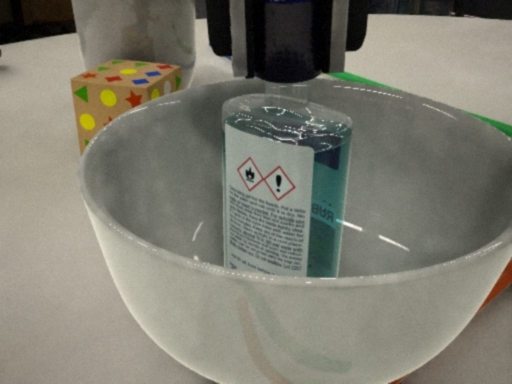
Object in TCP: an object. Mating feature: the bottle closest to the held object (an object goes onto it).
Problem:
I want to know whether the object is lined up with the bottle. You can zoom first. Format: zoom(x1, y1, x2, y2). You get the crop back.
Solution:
zoom(220, 0, 380, 160)
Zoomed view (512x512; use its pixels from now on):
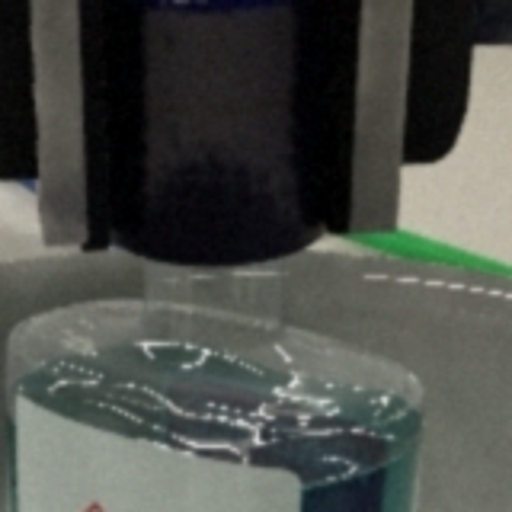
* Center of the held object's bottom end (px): (217, 222)
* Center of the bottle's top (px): (210, 324)
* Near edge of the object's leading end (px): (216, 268)
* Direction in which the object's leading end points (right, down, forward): [0.05, 0.82, 0.57]
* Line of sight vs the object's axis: 68°
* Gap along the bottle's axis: 11.9 mm
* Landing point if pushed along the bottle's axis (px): (213, 330)
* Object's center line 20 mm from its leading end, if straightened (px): (225, 25)
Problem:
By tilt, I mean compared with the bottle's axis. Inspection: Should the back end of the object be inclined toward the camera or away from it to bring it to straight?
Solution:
The back end should be inclined 6° away from the camera.
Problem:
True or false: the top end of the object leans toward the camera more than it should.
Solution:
True
